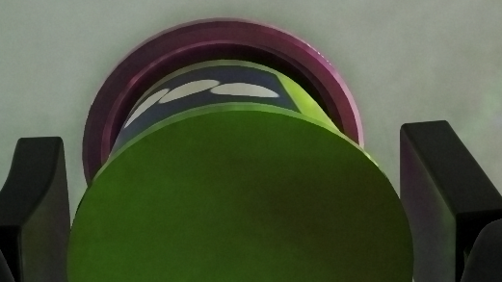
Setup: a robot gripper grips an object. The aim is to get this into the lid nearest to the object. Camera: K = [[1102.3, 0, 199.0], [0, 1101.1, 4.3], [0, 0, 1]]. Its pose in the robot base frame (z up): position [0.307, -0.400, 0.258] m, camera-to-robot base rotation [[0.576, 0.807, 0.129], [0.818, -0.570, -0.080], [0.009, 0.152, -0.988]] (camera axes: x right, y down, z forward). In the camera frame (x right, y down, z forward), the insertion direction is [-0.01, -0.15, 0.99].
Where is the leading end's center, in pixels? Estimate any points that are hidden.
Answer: (224, 153)
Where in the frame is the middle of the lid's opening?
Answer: (222, 153)
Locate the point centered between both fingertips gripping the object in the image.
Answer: (236, 184)
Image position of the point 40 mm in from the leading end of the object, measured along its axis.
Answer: (226, 250)
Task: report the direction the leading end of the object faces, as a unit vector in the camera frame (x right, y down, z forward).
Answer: [0.01, -0.21, 0.98]
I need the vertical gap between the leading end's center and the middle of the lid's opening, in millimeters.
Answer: 2.8 mm
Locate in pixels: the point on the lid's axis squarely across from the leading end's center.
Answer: (223, 157)
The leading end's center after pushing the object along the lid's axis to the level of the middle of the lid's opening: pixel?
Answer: (224, 149)
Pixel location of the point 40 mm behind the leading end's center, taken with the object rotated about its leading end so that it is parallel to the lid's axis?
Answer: (233, 233)
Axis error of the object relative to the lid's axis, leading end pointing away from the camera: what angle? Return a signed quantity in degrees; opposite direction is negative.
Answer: -3
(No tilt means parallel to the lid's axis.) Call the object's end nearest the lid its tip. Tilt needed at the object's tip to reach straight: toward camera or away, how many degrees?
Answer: Away, 3°
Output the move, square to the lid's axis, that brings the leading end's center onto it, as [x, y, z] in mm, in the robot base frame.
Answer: [0.5, -0.6, 0.0]
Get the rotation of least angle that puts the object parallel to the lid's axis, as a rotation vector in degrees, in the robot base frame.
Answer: [-3, -2, 0]
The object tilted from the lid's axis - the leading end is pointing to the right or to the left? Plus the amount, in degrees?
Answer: Right, 2°
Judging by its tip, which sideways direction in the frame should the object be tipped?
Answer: Left
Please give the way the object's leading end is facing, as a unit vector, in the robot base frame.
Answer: [-0.04, 0.05, -1.00]
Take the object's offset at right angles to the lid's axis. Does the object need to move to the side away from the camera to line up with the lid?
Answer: Yes
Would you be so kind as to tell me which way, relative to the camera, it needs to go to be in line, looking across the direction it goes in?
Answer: Away from the camera
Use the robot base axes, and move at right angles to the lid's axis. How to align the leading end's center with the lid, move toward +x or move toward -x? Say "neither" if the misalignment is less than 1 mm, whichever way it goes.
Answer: neither
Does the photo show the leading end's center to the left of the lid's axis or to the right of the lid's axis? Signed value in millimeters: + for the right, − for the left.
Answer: 0.3
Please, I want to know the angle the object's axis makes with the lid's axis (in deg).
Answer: 4°
